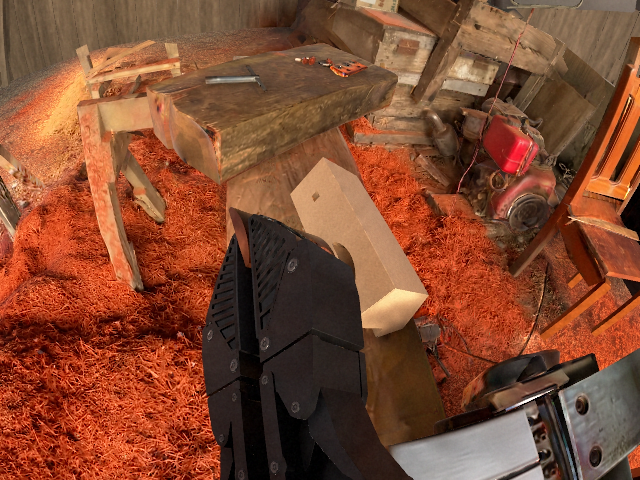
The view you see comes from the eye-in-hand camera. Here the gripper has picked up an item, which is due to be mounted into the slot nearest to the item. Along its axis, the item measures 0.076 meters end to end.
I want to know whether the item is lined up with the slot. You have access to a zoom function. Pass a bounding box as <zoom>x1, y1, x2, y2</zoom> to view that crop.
<zoom>160, 140, 440, 420</zoom>
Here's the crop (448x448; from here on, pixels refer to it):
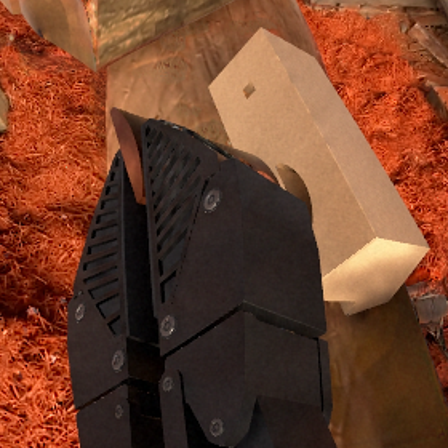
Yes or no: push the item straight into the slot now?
No. Tilt the item's back end 9° farther from the camera, pivoting on its leading end. Shift the item 10.0 mm farther from the camera. Then slide it straight in.
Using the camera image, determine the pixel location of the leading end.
[273, 186]
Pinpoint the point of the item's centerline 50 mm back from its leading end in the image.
[186, 162]
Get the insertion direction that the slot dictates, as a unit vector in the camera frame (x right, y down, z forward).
[0.70, 0.22, 0.68]
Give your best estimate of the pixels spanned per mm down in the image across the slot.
2.2
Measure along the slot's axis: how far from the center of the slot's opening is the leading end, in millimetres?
26.0 mm
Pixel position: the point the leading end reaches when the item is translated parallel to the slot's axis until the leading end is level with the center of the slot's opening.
[313, 197]
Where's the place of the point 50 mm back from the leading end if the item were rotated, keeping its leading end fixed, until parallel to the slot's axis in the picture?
[172, 158]
